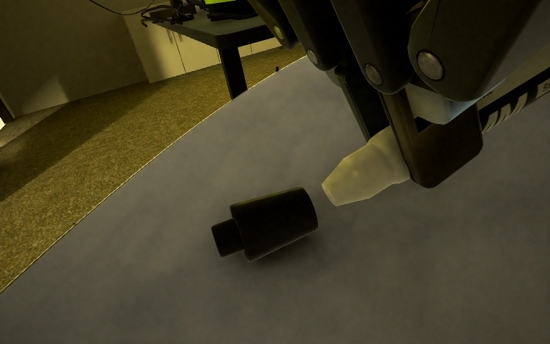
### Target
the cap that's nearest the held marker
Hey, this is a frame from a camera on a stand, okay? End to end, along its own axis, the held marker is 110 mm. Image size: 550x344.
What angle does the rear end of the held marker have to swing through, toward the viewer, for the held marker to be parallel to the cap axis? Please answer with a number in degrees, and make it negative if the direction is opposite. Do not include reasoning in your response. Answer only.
-8
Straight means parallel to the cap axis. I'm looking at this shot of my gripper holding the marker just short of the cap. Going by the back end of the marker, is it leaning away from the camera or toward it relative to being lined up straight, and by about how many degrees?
Toward the camera, 8°
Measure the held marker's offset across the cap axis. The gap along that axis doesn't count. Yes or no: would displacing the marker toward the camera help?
No
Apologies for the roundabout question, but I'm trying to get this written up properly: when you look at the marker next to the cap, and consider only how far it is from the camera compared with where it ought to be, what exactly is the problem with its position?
It's too close to the camera
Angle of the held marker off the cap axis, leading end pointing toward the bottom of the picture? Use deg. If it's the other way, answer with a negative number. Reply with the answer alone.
11
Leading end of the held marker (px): (329, 194)
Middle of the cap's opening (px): (306, 208)
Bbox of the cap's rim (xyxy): [297, 187, 316, 230]
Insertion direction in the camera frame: [-0.93, 0.31, -0.20]
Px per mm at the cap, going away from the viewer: 0.8
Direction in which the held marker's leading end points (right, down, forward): [-0.86, 0.51, -0.09]
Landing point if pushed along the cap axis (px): (310, 201)
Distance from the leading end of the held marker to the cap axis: 7 mm
